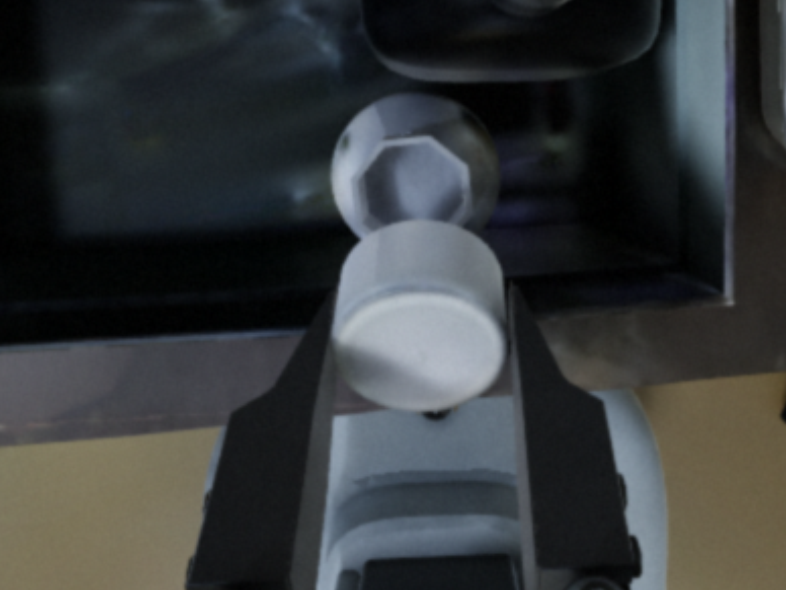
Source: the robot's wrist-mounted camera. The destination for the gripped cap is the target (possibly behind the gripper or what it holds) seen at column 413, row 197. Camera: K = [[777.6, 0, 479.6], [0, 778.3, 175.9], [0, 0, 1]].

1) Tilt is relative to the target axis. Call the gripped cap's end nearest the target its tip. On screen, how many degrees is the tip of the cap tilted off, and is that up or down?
28°, up

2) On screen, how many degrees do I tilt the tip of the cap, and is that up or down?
28°, down

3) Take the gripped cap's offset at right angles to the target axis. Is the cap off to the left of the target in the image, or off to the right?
It's off to the right.

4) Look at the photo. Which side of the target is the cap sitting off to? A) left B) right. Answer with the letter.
B

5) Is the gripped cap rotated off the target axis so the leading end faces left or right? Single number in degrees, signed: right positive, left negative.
-1

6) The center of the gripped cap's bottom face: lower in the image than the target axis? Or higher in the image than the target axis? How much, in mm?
14.6 mm lower

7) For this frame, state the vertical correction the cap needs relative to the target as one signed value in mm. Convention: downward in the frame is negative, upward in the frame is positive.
+14.6 mm
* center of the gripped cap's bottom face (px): (423, 283)
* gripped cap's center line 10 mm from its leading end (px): (423, 320)
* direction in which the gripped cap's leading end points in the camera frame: [-0.06, -0.56, 0.82]

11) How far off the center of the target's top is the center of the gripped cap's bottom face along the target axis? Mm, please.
Unclear from nearly end-on: roughly 3 to 21 mm. A look from the side would settle it.
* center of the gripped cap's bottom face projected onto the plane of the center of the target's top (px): (424, 263)
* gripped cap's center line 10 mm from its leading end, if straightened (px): (422, 297)
